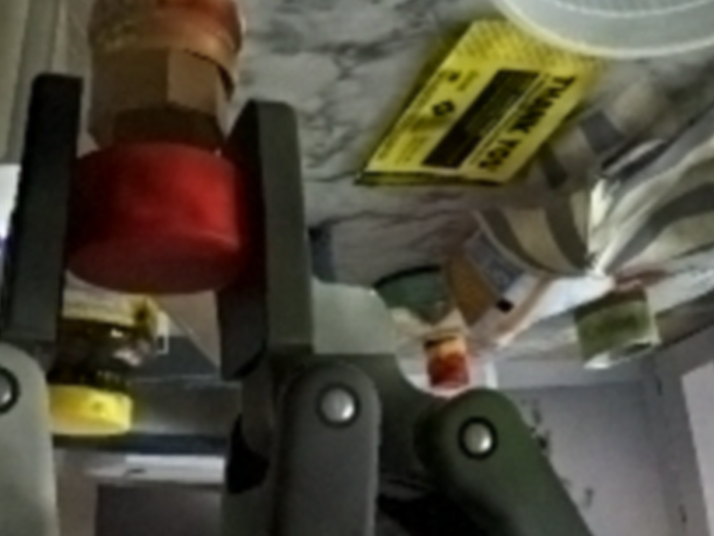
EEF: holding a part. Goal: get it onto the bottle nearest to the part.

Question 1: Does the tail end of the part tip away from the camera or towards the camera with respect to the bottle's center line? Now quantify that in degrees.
0°
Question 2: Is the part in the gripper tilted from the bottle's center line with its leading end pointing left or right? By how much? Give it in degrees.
1° right
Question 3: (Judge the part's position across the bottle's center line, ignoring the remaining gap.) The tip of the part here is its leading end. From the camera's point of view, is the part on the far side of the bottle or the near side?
The near side
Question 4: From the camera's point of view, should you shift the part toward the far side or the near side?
The far side
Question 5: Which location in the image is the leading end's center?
(152, 184)
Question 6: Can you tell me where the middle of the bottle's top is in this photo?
(157, 137)
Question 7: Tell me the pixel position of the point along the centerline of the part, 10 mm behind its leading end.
(149, 248)
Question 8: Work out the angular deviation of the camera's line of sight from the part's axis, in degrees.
62
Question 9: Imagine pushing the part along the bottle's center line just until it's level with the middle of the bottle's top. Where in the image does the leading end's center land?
(154, 128)
